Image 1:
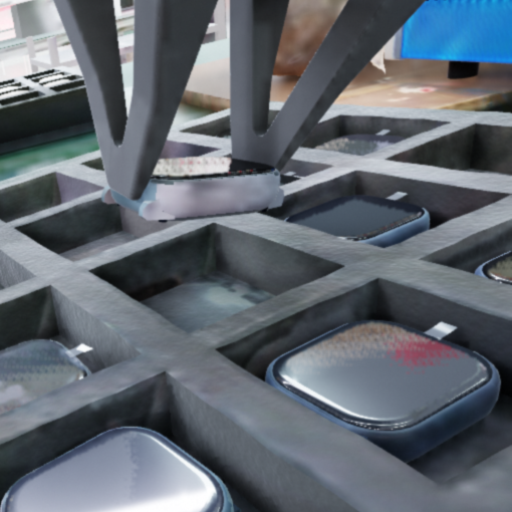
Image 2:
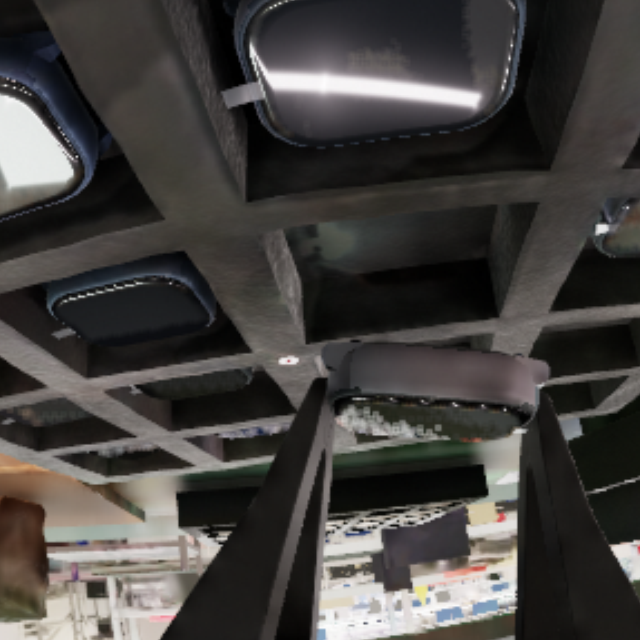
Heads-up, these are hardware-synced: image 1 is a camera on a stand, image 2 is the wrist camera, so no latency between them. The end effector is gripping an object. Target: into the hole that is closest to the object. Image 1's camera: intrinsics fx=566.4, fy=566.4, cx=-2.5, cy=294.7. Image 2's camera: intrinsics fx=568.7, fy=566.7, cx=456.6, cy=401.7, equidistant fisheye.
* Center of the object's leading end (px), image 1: (188,210)
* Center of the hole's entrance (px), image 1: (204,269)
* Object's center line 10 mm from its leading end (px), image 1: (191,178)
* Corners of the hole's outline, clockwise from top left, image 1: (85,270), (214,222), (348,266), (188,334)
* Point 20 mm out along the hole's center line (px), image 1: (200,213)
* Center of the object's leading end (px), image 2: (432,364)
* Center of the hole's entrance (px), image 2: (400,282)
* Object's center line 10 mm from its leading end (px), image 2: (429,406)
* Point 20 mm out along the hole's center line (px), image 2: (411,357)
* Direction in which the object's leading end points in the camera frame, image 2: [0.04, -0.96, 0.27]
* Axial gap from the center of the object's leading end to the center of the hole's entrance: 22.4 mm
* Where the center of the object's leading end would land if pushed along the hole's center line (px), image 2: (418,279)
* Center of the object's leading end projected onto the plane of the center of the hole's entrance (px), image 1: (193,273)

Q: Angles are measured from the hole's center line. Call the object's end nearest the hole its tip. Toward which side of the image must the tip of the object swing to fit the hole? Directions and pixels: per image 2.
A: Left

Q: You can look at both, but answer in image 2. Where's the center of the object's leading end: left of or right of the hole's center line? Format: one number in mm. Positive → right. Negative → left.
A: 4.4

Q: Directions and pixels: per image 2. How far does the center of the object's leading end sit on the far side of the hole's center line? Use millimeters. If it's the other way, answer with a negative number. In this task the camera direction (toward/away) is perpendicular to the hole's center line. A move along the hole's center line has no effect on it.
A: 0.1

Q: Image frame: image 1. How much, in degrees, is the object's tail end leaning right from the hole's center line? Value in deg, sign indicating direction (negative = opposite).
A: 9

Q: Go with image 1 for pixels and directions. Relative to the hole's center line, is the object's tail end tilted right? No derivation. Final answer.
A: Yes
